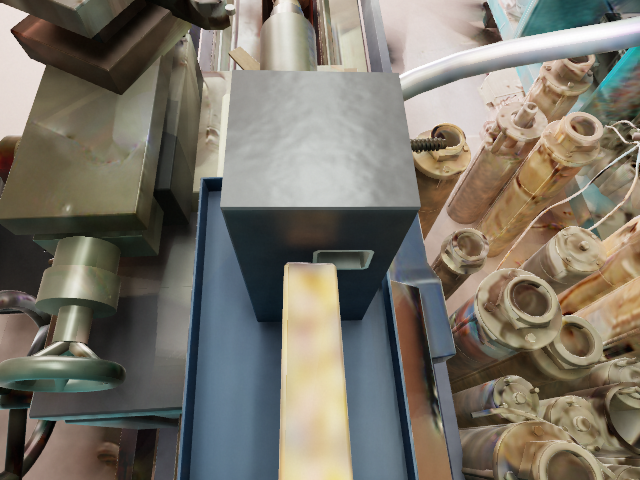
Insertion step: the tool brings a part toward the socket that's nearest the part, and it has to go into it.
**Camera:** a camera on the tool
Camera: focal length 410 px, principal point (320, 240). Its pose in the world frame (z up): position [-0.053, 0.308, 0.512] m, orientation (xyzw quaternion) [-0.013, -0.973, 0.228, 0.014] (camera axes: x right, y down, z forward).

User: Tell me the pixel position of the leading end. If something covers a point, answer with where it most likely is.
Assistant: (309, 271)

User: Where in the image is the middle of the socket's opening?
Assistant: (342, 260)

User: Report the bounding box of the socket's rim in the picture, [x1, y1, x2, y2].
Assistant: [315, 251, 370, 268]

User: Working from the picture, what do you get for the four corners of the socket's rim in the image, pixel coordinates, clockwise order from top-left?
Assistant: (317, 251), (370, 251), (364, 268), (315, 268)

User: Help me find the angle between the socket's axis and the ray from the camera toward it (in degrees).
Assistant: 67°

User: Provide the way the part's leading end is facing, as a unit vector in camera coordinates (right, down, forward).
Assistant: [-0.03, -0.84, 0.54]

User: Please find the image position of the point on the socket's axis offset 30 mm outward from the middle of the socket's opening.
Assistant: (347, 350)

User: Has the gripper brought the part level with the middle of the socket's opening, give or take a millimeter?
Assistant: No

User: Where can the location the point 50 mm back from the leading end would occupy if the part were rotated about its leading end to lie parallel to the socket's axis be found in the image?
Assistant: (312, 452)

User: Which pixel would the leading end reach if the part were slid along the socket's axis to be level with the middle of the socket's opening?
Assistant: (308, 250)

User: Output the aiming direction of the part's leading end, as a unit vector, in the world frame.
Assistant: [0.00, -0.99, -0.11]

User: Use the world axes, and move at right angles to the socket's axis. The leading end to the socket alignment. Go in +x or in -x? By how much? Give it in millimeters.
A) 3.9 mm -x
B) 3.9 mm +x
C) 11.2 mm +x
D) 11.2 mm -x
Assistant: D

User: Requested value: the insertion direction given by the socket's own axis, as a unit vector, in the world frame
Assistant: [0.00, -1.00, 0.00]

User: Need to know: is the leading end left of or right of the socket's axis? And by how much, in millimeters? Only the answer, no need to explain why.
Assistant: Left, 10.8 mm

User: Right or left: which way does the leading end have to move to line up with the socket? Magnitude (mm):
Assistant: Right, 10.8 mm

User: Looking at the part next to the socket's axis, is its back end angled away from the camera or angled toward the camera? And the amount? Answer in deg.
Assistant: Toward, 7°

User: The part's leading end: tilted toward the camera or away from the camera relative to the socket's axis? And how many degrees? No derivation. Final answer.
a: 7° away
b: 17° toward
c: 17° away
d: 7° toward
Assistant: a

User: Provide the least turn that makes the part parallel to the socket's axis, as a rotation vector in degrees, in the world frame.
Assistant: [-7, 0, 0]

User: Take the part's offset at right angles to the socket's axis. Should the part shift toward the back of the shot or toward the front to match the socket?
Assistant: Toward the back
